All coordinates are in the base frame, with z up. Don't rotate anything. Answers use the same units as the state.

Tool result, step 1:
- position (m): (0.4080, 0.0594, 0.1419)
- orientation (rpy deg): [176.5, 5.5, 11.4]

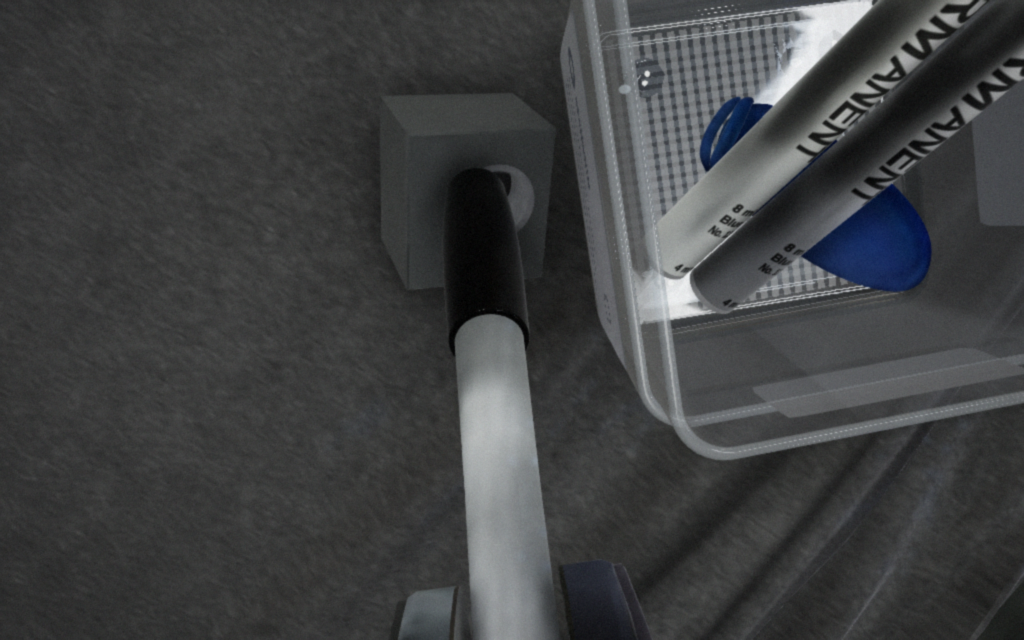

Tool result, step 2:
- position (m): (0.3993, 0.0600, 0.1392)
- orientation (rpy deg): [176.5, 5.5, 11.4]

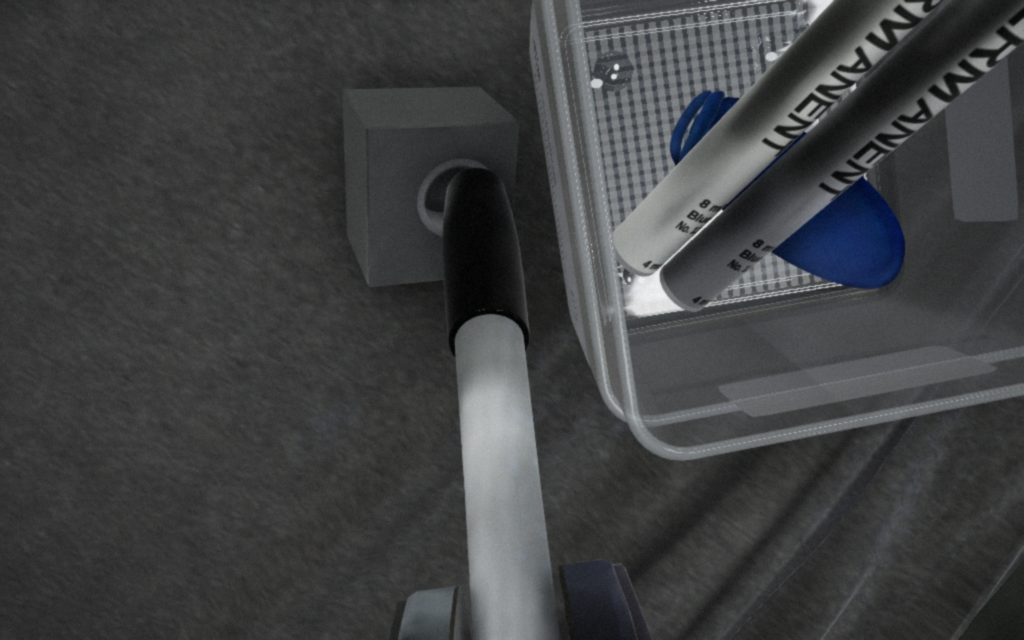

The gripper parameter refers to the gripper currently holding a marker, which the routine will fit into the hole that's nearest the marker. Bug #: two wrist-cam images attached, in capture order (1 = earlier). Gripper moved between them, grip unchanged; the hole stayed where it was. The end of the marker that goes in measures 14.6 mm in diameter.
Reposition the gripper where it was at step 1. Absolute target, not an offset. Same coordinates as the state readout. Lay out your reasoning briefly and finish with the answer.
Now at (0.3993, 0.0600, 0.1392)
Move by (0.0087, -0.0006, 0.0027)
x: 0.3993 + 0.0087 = 0.4080
y: 0.0600 - 0.0006 = 0.0594
z: 0.1392 + 0.0027 = 0.1419
So: (0.4080, 0.0594, 0.1419)
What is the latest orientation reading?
[176.5, 5.5, 11.4]
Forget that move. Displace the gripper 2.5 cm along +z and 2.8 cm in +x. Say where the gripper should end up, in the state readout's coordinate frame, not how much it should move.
(0.4273, 0.0600, 0.1642)
